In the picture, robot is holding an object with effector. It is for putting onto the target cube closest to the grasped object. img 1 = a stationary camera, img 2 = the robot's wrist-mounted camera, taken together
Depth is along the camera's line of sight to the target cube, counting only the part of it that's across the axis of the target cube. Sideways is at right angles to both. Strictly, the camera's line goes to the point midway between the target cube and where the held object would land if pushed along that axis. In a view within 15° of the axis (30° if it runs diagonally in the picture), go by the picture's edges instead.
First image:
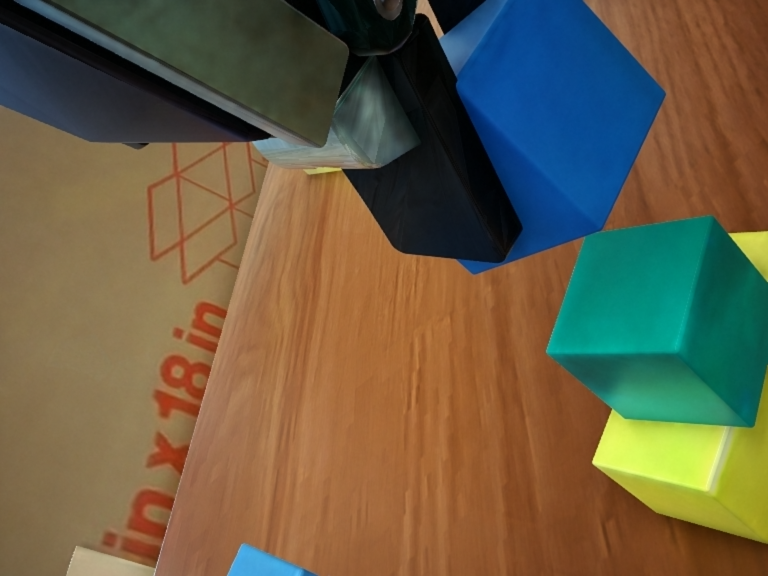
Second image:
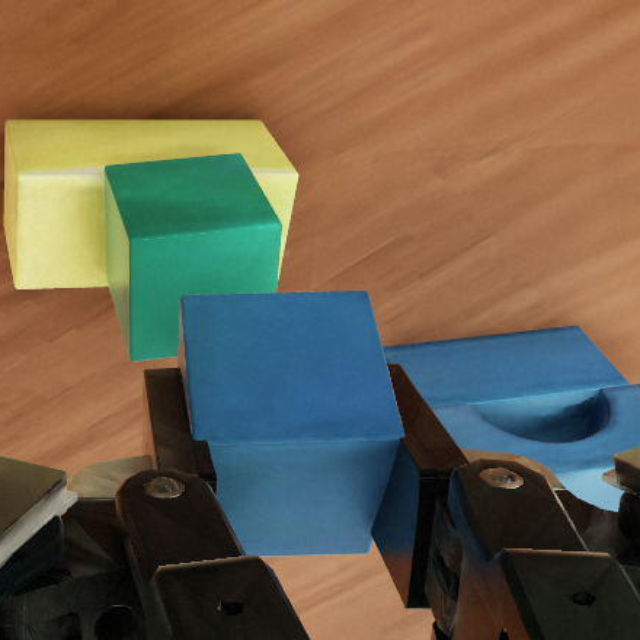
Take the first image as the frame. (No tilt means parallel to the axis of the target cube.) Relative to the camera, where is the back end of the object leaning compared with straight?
Away from the camera
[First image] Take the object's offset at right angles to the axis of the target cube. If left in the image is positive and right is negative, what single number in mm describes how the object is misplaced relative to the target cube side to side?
-4.2 mm
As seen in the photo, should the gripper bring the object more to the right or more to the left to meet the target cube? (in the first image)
It should bring it more to the left.
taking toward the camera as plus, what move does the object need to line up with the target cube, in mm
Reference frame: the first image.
-8.2 mm
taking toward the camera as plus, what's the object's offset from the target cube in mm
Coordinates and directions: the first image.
+8.2 mm
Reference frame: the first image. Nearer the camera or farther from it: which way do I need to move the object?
Farther from it.
